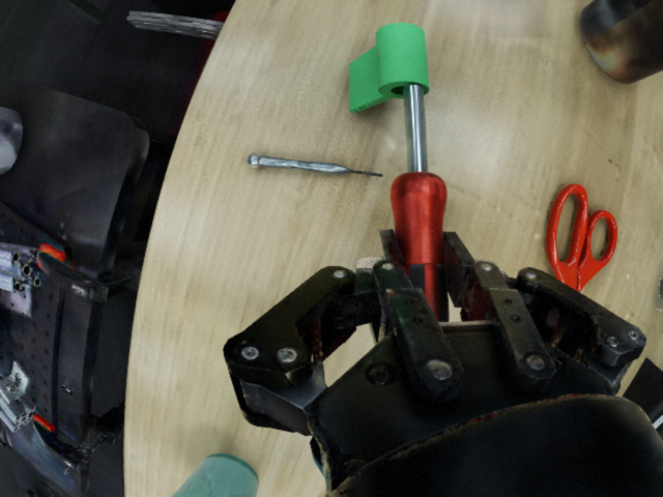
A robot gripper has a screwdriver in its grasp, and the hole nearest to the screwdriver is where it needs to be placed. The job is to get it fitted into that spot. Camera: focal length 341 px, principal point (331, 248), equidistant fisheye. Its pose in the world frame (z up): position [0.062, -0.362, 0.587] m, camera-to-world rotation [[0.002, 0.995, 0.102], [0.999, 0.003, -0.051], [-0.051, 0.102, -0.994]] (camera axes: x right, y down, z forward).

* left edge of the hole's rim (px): (390, 90)
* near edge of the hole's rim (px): (403, 86)
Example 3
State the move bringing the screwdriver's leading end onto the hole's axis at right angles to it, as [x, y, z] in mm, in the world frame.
[0.0, -3.9, -7.4]
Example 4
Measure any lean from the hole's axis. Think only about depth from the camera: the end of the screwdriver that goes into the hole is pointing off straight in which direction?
Away from the camera
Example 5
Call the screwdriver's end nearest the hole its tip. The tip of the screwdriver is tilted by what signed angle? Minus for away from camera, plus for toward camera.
-6.8°
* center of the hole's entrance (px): (403, 90)
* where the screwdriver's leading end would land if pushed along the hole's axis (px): (412, 86)
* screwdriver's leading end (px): (413, 89)
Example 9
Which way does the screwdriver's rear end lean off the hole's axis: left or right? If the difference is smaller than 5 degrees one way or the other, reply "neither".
neither
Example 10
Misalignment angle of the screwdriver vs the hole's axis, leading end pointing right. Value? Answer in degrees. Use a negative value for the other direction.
-1.2
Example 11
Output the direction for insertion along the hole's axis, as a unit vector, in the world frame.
[-1.00, 0.00, 0.00]
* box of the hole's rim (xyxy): [390, 86, 416, 94]
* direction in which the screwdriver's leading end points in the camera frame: [0.00, -1.00, 0.02]
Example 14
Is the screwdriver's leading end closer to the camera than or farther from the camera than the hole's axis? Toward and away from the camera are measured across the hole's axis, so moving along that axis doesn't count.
closer
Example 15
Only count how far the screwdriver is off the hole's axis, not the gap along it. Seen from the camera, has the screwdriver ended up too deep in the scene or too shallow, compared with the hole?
Too shallow
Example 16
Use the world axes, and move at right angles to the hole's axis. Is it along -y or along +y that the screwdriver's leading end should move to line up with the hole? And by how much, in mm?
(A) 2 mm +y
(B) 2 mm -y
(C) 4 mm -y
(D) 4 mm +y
C
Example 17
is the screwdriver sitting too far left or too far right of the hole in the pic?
too far right
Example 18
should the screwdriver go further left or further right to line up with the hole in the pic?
further left
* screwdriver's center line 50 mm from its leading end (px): (418, 178)
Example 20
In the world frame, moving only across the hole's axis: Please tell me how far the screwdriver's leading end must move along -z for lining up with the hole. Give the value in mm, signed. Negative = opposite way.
7
